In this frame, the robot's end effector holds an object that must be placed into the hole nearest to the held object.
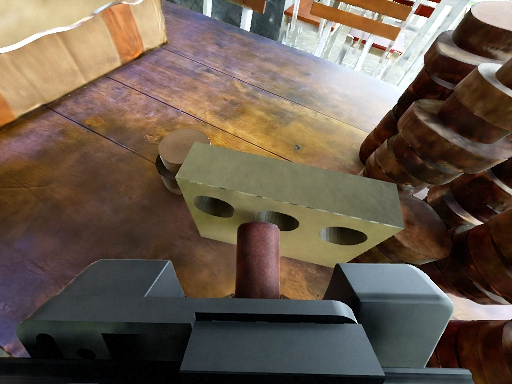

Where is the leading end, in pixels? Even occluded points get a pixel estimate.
(258, 224)
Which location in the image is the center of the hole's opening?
(276, 221)
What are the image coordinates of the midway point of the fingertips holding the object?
(256, 299)
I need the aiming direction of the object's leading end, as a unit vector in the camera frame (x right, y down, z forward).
[0.02, -0.93, 0.36]
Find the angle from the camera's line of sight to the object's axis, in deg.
78.1°
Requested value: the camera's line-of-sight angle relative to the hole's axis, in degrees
64.1°
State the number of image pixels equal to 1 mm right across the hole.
1.3
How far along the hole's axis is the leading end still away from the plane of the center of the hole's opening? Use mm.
5.5 mm
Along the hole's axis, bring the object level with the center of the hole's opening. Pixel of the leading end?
(259, 218)
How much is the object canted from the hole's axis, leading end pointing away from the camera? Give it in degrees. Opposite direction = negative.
-12.6
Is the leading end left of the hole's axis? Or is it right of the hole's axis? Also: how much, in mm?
Left, 13.8 mm
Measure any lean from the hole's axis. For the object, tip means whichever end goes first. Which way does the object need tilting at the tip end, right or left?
Right
